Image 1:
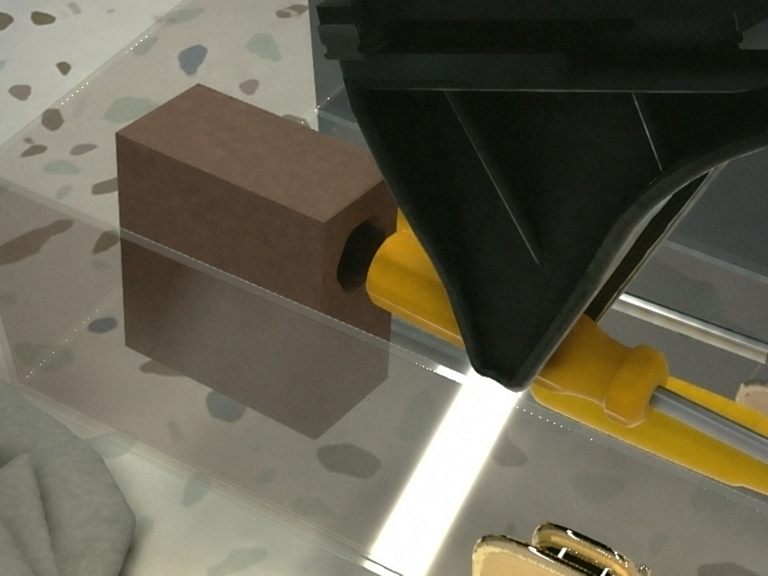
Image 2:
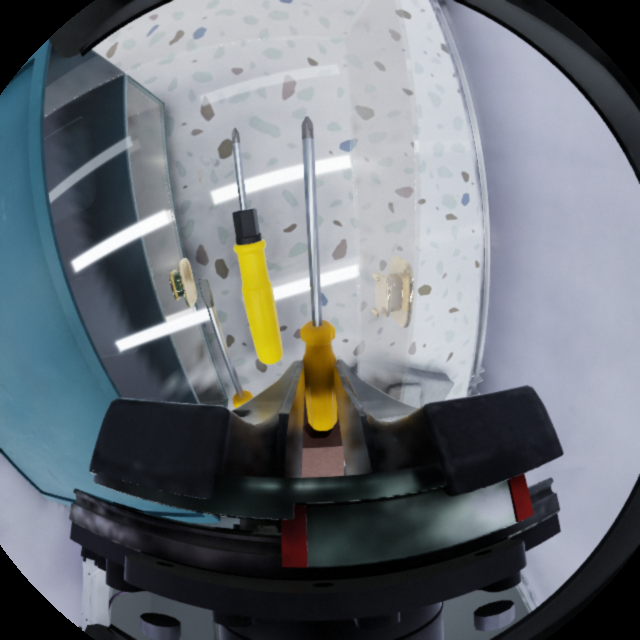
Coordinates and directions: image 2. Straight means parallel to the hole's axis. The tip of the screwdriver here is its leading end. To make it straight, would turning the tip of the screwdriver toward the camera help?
No
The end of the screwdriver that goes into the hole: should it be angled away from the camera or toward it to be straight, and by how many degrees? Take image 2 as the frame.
Away from the camera, 2.8°
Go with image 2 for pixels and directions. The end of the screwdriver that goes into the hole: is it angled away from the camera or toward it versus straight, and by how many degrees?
Toward the camera, 2.8°
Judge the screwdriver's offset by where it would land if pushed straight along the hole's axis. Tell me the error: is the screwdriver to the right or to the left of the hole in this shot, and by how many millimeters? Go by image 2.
To the right, 2.6 millimeters
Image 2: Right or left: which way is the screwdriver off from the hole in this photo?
It's off to the right.
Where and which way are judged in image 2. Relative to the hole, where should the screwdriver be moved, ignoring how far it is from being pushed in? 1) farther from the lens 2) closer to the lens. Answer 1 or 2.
1
